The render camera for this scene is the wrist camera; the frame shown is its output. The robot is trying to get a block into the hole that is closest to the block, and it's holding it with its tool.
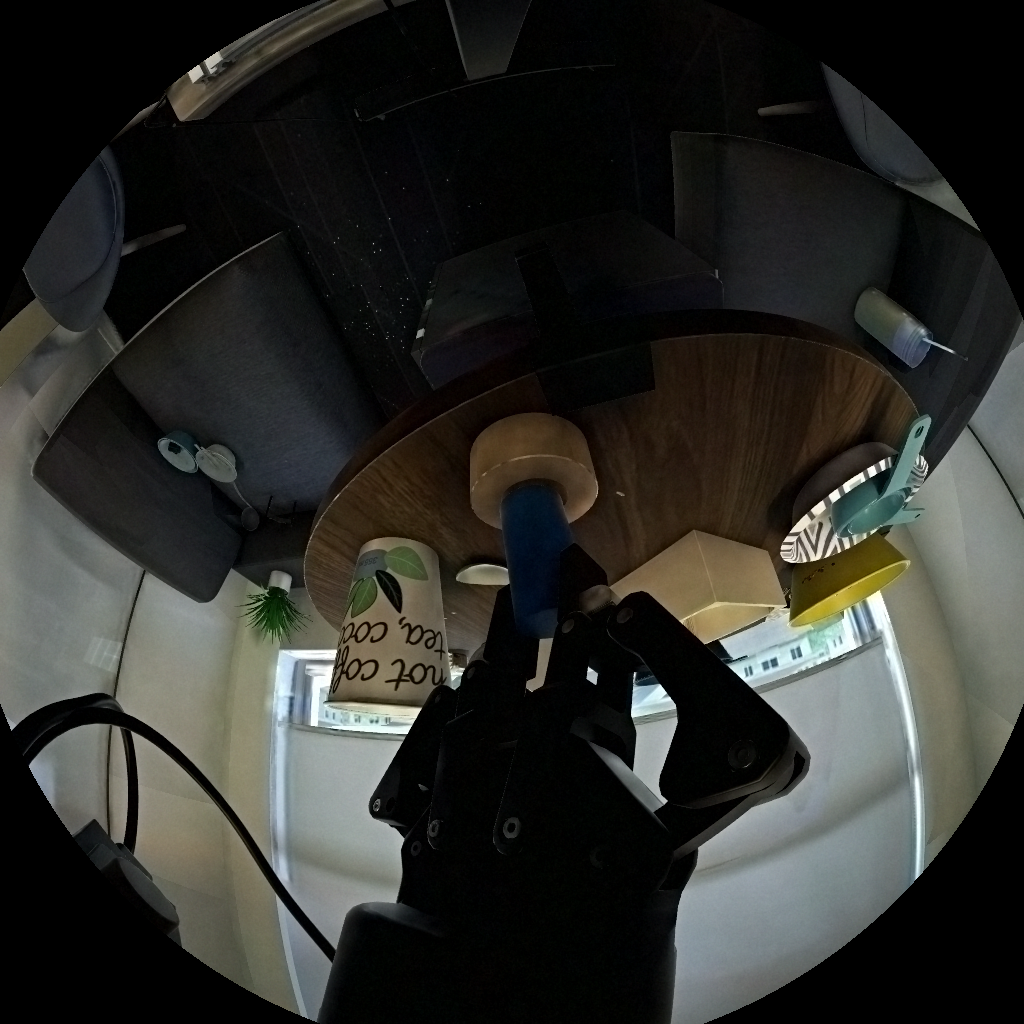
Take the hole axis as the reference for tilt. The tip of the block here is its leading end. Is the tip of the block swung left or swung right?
It's swung left.
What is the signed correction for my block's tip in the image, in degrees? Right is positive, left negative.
4°
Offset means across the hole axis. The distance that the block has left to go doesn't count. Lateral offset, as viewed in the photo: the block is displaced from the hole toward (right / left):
Left
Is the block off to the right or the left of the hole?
It's off to the left.
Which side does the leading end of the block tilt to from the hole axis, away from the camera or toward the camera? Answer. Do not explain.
Away
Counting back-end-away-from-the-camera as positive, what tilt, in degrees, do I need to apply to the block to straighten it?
6 degrees
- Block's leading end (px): (530, 506)
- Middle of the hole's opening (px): (534, 499)
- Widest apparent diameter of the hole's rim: 68 px
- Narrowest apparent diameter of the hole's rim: 40 px
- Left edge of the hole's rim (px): (501, 503)
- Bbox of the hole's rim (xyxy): [501, 478, 568, 518]
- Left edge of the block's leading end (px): (499, 512)
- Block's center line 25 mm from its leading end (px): (540, 550)
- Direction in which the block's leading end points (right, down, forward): [-0.12, -0.75, 0.65]
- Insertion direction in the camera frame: [-0.06, -0.82, 0.56]
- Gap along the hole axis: 3.8 mm
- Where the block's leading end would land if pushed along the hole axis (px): (530, 500)
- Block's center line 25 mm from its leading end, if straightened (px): (536, 554)
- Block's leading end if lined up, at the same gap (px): (535, 506)
